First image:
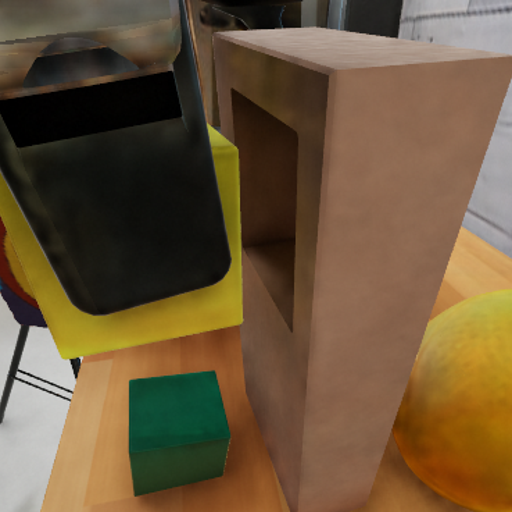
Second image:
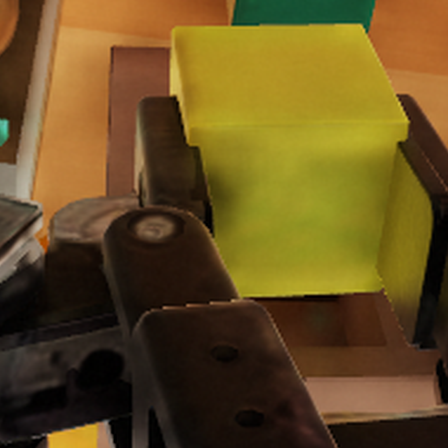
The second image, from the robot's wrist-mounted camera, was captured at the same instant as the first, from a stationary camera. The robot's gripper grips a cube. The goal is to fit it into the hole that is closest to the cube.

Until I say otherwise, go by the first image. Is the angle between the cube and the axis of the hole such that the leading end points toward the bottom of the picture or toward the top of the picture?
Down

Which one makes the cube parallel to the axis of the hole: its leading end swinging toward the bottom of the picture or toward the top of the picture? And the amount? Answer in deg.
2 deg up

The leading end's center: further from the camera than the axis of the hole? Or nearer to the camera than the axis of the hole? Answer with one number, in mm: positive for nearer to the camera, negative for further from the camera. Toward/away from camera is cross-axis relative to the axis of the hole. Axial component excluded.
-0.2

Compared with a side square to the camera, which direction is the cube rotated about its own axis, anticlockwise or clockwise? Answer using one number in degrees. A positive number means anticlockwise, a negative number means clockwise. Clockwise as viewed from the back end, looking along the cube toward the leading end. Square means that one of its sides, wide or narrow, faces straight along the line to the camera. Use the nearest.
-22

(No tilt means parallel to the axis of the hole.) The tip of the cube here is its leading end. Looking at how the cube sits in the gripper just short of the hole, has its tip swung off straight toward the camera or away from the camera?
Its tip has swung 3° away from the camera.
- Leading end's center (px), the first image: (218, 214)
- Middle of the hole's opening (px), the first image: (261, 209)
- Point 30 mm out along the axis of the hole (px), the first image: (91, 236)
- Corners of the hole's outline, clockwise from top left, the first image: (230, 86), (298, 133), (292, 334), (242, 247)
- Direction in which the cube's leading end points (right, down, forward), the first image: [0.94, -0.20, 0.29]
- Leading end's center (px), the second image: (269, 237)
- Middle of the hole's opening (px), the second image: (262, 279)
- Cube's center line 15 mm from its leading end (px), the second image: (276, 156)
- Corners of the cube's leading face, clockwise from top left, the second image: (166, 186), (344, 181), (382, 293), (180, 301)
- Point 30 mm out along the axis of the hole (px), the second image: (281, 111)
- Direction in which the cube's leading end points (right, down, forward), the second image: [-0.01, 0.90, 0.44]
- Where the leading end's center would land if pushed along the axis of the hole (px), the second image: (263, 280)
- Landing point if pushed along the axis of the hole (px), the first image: (260, 208)
